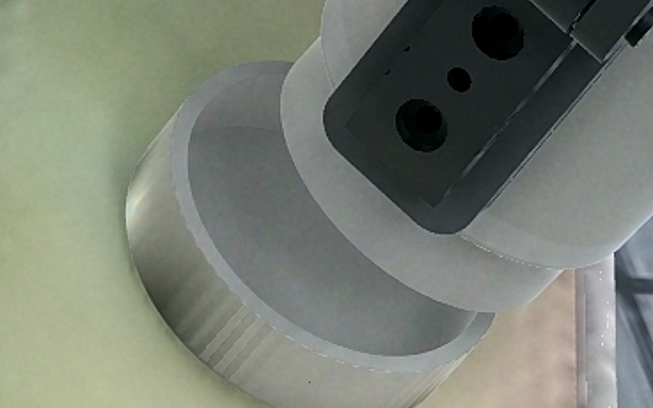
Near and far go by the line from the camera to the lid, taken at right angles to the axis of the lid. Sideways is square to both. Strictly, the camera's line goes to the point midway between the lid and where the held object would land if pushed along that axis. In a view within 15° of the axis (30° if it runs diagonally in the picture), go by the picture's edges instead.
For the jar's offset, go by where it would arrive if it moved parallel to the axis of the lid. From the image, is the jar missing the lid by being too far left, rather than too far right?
No

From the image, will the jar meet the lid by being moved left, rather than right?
Yes

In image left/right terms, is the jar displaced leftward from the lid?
No

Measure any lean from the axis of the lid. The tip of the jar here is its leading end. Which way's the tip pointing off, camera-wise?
Toward the camera.

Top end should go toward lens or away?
toward

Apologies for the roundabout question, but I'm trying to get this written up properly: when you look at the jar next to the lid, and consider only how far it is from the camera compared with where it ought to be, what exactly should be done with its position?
Move it closer to the camera

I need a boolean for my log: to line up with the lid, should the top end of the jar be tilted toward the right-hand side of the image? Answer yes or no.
no

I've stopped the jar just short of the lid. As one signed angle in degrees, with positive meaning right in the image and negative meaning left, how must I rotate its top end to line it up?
-2°
